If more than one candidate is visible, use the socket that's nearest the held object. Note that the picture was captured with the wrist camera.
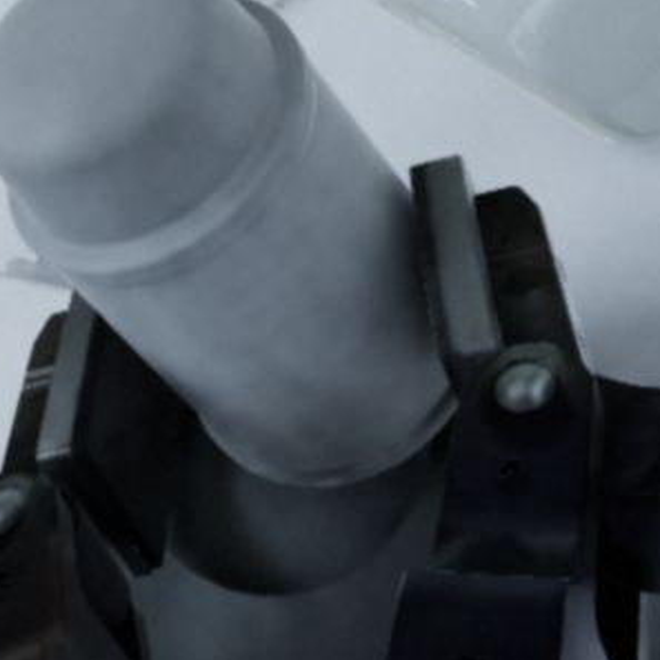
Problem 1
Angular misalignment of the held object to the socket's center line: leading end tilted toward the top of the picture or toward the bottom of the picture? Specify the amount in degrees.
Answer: 5 deg down
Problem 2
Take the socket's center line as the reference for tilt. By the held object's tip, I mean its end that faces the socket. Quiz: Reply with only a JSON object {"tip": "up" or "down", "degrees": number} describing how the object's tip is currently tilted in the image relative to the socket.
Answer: {"tip": "down", "degrees": 5}
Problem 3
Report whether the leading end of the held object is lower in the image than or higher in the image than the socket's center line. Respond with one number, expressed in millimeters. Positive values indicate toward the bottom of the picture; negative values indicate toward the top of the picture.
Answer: -10.3
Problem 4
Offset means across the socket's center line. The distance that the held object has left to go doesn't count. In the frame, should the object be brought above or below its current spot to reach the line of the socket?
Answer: Below
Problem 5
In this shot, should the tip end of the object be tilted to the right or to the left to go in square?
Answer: It should be tilted to the left.
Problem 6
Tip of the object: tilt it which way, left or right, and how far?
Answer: 3° to the left
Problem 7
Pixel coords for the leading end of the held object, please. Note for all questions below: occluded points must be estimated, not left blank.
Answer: [333, 337]
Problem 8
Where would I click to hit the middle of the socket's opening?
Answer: [273, 425]
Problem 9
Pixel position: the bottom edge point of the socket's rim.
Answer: [285, 594]
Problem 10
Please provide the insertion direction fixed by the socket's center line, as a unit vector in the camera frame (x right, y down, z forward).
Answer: [0.45, 0.52, 0.73]
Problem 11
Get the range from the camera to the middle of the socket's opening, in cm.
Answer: 17.1 cm
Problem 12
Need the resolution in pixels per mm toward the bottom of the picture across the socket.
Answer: 6.9
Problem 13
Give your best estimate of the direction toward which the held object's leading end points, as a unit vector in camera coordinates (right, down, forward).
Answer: [0.50, 0.58, 0.65]
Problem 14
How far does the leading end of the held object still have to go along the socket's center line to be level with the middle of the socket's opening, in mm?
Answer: 2.3 mm
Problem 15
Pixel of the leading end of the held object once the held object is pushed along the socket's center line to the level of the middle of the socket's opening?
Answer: [338, 343]
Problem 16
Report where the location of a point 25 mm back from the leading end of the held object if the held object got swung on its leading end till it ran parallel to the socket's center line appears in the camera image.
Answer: [268, 263]
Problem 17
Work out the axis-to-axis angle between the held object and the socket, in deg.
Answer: 6
